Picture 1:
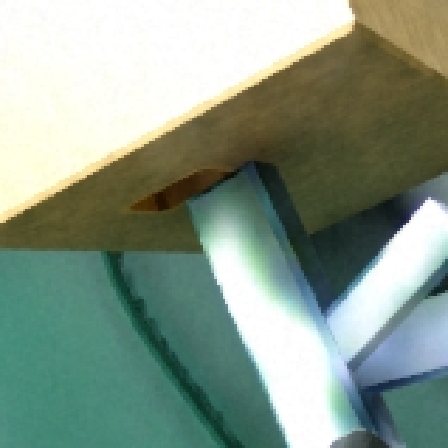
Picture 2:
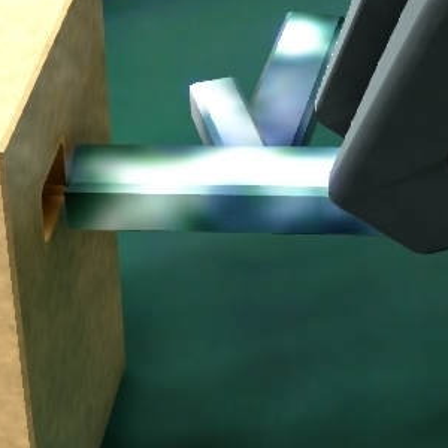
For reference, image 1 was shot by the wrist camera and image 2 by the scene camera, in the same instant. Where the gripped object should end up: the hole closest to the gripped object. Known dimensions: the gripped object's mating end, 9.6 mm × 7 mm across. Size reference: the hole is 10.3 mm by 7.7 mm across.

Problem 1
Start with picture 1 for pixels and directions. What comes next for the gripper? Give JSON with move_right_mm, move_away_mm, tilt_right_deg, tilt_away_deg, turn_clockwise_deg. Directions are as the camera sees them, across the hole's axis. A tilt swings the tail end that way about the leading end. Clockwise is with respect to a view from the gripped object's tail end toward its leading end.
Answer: {"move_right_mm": -5.0, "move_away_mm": -0.2, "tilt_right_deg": -1, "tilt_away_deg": 2, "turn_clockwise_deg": 1}

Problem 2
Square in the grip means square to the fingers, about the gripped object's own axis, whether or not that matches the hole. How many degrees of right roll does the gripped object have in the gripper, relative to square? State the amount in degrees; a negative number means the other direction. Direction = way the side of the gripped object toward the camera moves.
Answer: 6
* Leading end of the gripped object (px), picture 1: (229, 181)
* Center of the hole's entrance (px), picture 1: (182, 191)
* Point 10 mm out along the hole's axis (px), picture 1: (213, 280)
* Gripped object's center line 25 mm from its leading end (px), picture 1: (316, 408)
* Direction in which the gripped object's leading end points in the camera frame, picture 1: [-0.34, -0.91, 0.25]
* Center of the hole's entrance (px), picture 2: (54, 192)
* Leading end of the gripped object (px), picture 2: (70, 186)
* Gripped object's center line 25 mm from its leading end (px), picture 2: (282, 197)
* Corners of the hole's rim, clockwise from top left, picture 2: (62, 139), (66, 192), (45, 246), (40, 192)
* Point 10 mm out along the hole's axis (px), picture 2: (139, 200)
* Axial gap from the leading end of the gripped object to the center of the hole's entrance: 0.001 m
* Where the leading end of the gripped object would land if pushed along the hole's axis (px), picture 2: (64, 185)
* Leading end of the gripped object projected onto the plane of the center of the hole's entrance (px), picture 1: (227, 175)

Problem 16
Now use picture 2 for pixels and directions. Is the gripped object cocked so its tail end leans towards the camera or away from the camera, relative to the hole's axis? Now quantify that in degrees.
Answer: 0°

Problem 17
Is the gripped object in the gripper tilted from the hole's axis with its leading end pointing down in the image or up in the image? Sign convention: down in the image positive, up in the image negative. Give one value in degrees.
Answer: 2

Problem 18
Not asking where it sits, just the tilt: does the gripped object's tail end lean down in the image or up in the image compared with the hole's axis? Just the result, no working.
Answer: Up

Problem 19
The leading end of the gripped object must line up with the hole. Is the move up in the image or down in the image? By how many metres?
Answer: Down, 0.001 m

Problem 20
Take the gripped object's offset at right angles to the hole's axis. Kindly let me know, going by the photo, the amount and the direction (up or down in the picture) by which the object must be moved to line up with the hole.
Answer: Down, 1 mm
